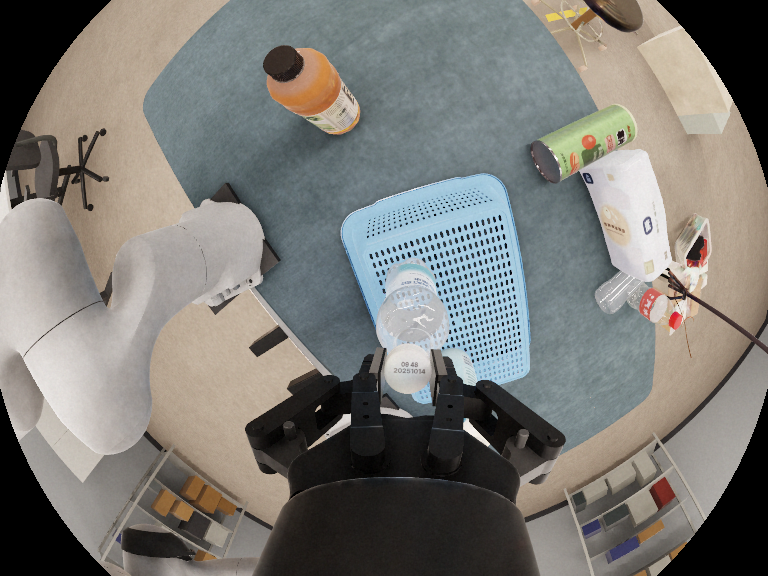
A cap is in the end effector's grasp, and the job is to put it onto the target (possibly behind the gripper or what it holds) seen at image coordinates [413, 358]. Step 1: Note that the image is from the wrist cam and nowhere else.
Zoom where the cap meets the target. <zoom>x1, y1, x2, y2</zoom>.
<zoom>360, 320, 460, 420</zoom>
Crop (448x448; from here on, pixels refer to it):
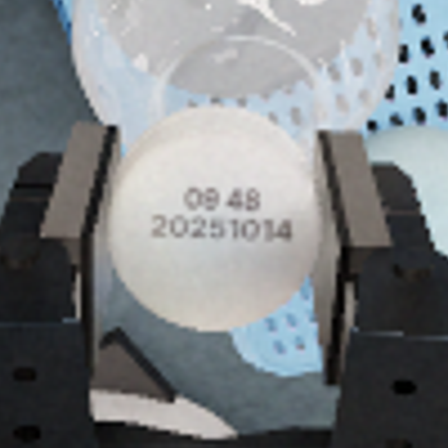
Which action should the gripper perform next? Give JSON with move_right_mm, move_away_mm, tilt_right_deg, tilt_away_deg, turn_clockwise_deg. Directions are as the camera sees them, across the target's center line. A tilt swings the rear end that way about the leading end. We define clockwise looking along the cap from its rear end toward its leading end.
{"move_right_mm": 4.2, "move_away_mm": 0.4, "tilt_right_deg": -1, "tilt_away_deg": 24, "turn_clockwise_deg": 0}
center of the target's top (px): (241, 173)
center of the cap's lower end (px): (214, 207)
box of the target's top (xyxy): [159, 105, 323, 236]
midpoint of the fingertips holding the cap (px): (214, 202)
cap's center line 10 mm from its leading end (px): (214, 223)
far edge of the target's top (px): (242, 237)
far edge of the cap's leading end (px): (216, 305)
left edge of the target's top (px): (159, 175)
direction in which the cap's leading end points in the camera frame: [0.08, 0.05, 1.00]
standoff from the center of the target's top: 8.7 mm
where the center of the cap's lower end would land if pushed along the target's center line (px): (213, 172)
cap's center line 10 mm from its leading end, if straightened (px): (214, 250)
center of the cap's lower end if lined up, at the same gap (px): (243, 208)
